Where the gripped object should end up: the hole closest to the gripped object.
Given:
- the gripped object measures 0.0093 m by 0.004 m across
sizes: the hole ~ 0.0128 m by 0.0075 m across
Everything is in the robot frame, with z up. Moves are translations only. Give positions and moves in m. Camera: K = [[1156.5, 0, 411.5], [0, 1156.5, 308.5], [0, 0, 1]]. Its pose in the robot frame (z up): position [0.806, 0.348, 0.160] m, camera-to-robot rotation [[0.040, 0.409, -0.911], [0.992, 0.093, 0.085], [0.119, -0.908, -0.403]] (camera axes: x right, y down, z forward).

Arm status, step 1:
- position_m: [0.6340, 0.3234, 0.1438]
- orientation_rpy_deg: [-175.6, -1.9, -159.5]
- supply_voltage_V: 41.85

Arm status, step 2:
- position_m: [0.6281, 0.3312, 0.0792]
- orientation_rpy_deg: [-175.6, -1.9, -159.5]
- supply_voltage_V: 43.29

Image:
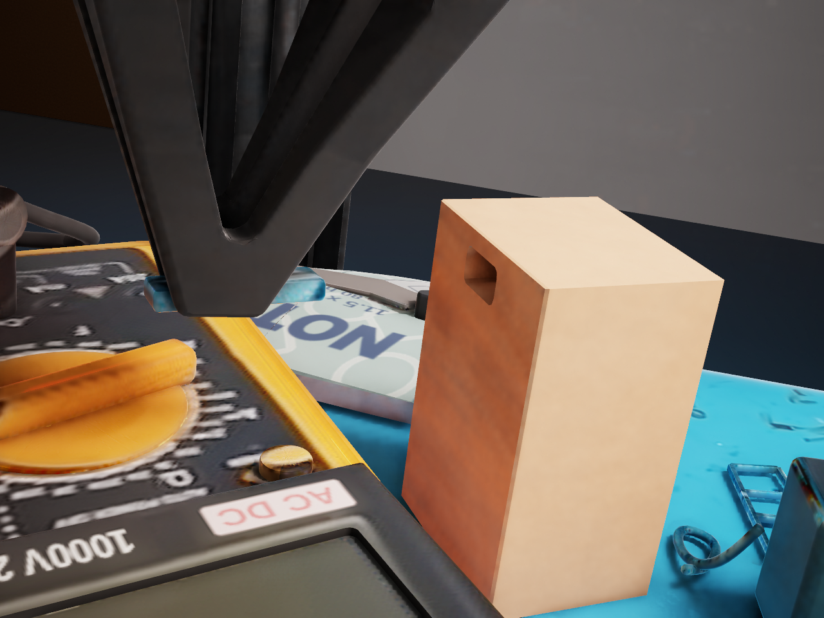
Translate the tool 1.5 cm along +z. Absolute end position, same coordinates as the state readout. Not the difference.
[0.6281, 0.3312, 0.0942]

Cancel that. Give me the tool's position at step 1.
[0.6340, 0.3234, 0.1438]

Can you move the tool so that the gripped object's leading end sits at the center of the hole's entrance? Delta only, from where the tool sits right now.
[-0.0112, 0.0293, -0.0002]
